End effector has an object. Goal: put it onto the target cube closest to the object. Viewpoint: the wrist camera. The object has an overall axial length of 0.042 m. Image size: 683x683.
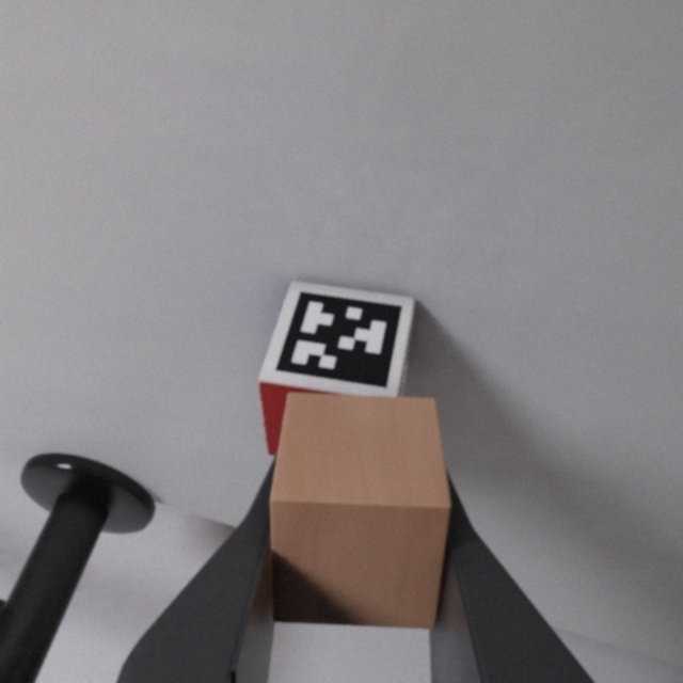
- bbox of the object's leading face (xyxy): [288, 390, 435, 509]
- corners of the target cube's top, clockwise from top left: (255, 379), (397, 401), (389, 477), (266, 456)
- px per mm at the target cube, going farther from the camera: 1.8
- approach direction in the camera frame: [0.19, -0.74, 0.64]
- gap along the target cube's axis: 13.3 mm
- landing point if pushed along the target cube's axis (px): (366, 413)
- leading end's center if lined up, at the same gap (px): (317, 468)

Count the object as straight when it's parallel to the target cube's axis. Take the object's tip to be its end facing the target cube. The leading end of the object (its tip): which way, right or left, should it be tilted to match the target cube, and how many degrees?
Right, 6°

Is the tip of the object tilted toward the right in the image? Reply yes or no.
no

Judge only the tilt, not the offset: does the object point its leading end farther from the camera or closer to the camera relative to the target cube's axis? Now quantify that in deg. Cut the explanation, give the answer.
farther, 21°

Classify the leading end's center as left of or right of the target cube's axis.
right

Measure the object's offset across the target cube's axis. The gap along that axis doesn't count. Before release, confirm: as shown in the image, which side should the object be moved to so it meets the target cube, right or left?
Left

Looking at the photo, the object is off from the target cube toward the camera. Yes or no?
Yes

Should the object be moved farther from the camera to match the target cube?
Yes
